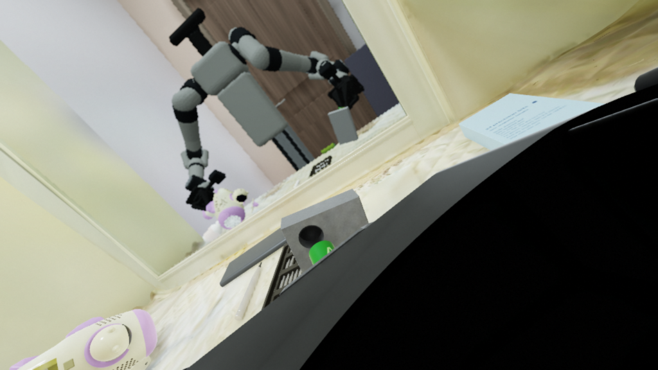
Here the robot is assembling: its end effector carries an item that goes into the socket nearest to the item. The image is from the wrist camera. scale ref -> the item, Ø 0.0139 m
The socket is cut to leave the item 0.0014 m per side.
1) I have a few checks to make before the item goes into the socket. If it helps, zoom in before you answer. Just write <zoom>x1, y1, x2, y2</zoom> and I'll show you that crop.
<zoom>250, 170, 360, 280</zoom>
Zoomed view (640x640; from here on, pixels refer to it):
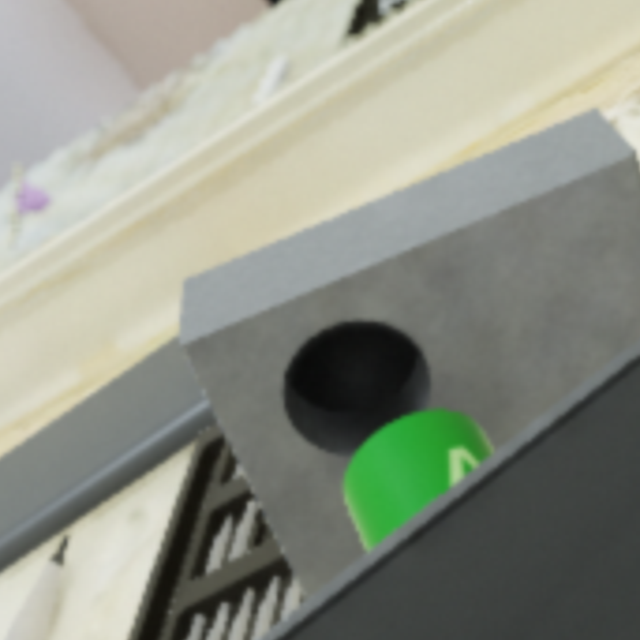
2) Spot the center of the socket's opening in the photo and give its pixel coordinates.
(357, 388)
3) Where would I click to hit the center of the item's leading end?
(410, 458)
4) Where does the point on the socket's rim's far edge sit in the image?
(372, 453)
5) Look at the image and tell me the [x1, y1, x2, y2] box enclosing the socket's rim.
[282, 320, 431, 456]
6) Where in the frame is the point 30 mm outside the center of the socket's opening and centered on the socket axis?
(386, 537)
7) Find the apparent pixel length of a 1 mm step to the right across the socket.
8.9
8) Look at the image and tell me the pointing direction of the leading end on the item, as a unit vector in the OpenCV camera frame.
[-0.37, -0.48, 0.79]
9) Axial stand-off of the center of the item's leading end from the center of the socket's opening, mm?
29.8 mm
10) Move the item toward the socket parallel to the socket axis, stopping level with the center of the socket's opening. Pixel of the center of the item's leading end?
(377, 323)
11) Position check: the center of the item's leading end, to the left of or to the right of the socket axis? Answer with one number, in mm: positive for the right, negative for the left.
3.7
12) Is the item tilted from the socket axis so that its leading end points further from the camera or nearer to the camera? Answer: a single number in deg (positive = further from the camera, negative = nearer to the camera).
-18
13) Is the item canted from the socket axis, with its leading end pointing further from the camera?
no
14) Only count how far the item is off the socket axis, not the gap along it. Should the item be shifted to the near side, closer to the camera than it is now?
No
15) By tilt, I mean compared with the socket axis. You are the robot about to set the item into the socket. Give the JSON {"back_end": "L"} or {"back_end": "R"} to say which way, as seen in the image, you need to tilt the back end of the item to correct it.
{"back_end": "L"}
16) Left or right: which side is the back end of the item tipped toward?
Right
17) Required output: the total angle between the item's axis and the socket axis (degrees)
20
